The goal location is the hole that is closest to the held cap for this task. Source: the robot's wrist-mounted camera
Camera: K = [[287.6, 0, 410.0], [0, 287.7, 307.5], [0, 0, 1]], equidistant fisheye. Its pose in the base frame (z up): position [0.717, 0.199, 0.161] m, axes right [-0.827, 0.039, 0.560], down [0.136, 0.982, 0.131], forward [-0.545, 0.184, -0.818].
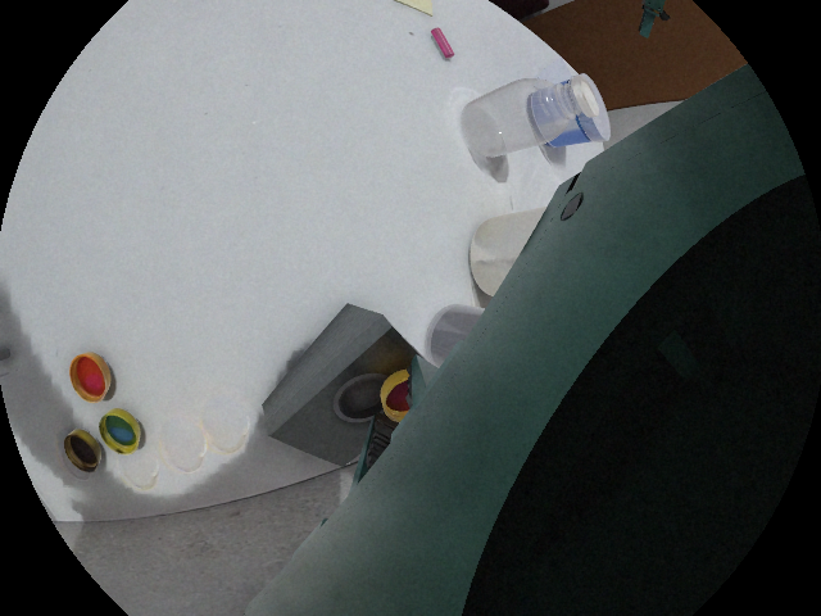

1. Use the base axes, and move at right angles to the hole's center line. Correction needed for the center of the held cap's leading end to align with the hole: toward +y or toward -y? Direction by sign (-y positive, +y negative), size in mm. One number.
-4.2
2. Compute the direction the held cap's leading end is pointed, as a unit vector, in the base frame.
[-0.26, -0.13, -0.96]
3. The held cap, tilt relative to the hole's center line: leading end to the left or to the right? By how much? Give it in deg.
right, 2°
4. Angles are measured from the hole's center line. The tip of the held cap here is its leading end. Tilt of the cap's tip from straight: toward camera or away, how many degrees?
Away, 11°
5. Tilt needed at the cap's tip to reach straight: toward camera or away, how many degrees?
Toward, 11°
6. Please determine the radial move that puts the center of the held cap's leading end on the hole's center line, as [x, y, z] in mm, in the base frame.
[18.5, 4.2, -4.0]
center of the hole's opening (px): (365, 399)
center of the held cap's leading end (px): (404, 389)
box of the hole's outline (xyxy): [338, 377, 391, 418]
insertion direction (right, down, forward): [-0.43, -0.43, 0.80]
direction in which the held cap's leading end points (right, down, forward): [-0.33, -0.28, 0.90]
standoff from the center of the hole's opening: 3.7 mm
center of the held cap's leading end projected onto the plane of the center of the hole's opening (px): (401, 385)
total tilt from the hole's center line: 12°
